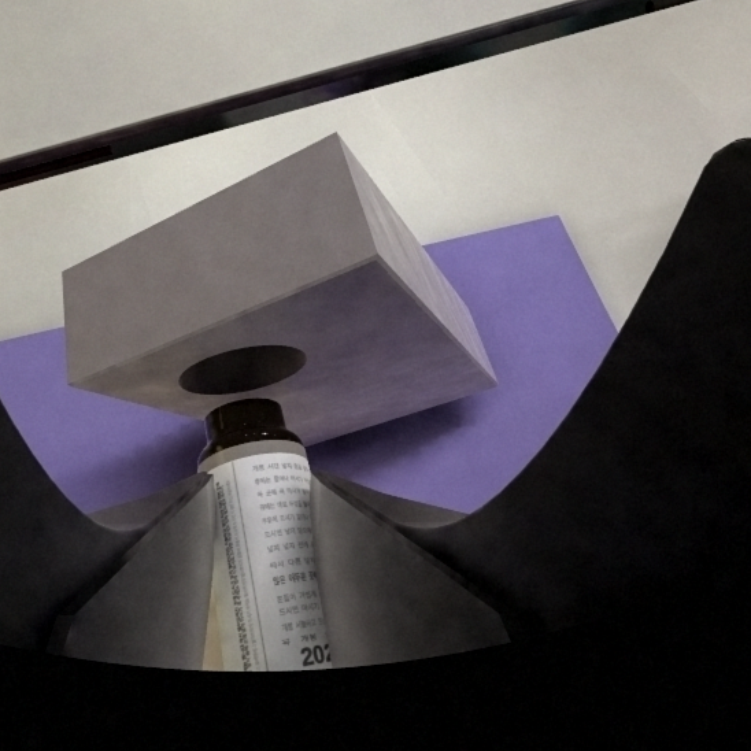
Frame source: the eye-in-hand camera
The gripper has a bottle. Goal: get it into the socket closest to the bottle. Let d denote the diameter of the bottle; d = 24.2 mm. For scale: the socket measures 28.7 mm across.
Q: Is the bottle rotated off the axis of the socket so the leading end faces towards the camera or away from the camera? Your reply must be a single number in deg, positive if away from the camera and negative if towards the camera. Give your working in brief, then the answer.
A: If it were straight, the bottle would be seen about 75° from end-on
It's seen about 67° from end-on
Its back end leans 75 - 67 = 8° towards the camera, so its leading end points away from the camera
Answer: 8
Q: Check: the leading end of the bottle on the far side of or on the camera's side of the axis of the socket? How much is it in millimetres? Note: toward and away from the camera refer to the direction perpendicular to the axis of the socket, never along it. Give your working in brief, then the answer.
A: Leading end at [243, 415], socket at [243, 371]
Gap along the axis ≈ 6.5 mm
Pushed straight in, it lands at [238, 389]
Its miss has a component of 16.0 px away from the camera
Scale that way ≈ 1.39 px/mm
Offset = 16.0 / 1.39 = 11.5 mm
Answer: far side, 11.5 mm
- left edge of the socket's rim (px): [179, 384]
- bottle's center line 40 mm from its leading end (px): [279, 609]
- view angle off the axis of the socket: 71°
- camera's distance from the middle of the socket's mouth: 14.1 cm
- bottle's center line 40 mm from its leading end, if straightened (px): [280, 611]
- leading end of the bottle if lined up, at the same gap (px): [248, 400]
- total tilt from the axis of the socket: 7°
